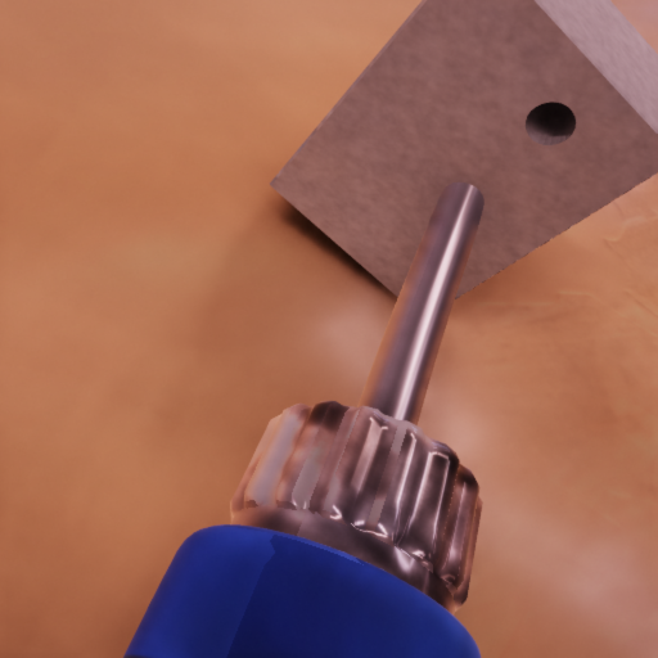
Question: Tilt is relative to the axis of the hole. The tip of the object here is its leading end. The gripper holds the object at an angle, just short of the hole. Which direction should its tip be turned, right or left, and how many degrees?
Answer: Right, 3 degrees

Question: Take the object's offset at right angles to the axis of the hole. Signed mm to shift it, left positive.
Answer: -10.0 mm

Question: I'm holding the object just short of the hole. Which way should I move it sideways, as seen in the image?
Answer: Right.

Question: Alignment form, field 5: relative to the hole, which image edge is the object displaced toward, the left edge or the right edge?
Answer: Left edge

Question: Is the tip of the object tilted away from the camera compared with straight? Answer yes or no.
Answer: no

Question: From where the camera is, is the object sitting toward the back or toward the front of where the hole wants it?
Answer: back

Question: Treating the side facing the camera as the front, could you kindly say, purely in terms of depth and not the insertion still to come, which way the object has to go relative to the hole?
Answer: Toward the front
